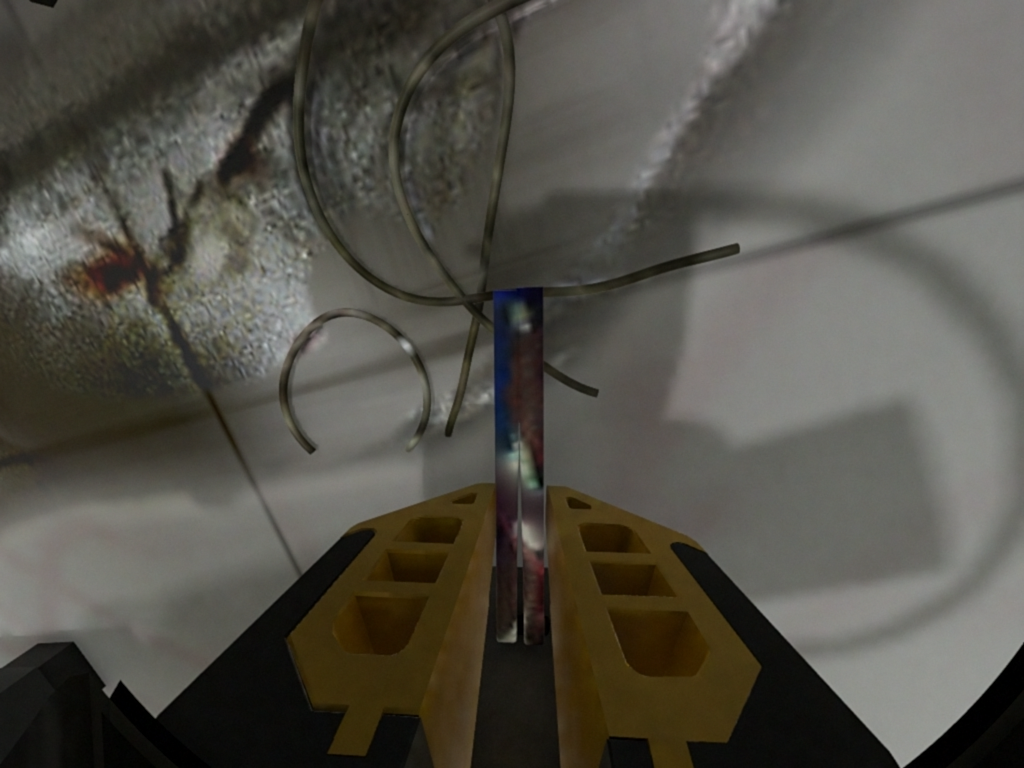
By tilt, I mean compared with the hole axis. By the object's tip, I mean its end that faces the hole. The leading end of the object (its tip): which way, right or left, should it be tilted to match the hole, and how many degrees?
Right, 8°

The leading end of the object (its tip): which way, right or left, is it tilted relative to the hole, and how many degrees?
Left, 8°

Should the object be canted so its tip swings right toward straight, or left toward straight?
Right

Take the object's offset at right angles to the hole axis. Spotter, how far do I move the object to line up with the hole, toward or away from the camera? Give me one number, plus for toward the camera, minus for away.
-8.0 mm

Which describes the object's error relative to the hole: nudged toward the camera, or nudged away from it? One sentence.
It's nudged toward the camera.

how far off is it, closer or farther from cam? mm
closer, 8.0 mm

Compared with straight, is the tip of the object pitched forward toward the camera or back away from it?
The tip is pitched back away from the camera.

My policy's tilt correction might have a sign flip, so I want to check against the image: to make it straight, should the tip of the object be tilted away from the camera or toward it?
The tip should be tilted toward the camera.

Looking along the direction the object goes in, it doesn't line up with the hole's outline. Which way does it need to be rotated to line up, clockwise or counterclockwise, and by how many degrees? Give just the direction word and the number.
clockwise 9

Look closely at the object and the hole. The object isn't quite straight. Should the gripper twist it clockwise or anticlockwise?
clockwise

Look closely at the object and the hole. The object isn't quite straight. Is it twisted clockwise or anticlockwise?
anticlockwise
